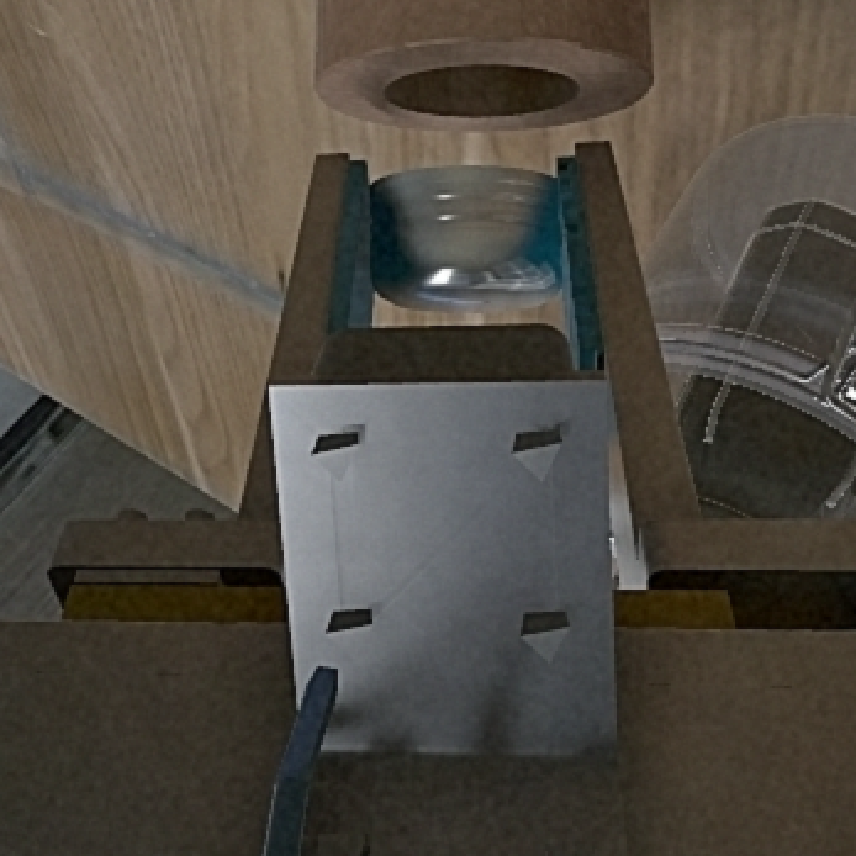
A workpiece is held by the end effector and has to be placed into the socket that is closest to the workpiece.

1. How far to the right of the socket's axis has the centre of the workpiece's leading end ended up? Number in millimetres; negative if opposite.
-3
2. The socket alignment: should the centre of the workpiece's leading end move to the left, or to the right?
right
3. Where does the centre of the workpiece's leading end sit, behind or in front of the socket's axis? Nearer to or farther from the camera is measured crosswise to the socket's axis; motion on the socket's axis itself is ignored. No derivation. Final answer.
in front
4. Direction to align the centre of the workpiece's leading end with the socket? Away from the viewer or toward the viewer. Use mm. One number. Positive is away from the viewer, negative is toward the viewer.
4
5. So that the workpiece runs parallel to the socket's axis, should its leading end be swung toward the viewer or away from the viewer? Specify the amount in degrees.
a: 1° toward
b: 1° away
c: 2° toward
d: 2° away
c
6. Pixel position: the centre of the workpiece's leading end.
(464, 188)
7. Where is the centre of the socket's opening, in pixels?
(480, 93)
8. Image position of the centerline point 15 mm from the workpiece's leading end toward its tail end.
(466, 273)
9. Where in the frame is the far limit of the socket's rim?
(480, 117)
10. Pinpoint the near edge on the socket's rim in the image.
(481, 64)
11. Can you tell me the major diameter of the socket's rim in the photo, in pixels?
196
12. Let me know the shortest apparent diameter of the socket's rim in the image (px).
53
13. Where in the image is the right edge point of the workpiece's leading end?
(562, 187)
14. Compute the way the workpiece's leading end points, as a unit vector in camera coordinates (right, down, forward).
[0.01, -0.97, 0.26]
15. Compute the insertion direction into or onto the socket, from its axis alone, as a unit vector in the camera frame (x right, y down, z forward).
[0.02, -0.97, 0.22]
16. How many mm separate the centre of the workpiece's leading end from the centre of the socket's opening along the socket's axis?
18 mm
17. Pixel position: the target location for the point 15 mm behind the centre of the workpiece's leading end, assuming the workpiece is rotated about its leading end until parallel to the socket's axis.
(465, 274)
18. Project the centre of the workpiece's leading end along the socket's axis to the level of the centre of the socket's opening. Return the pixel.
(463, 88)
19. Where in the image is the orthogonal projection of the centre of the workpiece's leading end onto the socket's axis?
(481, 192)
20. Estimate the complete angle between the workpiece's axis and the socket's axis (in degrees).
2
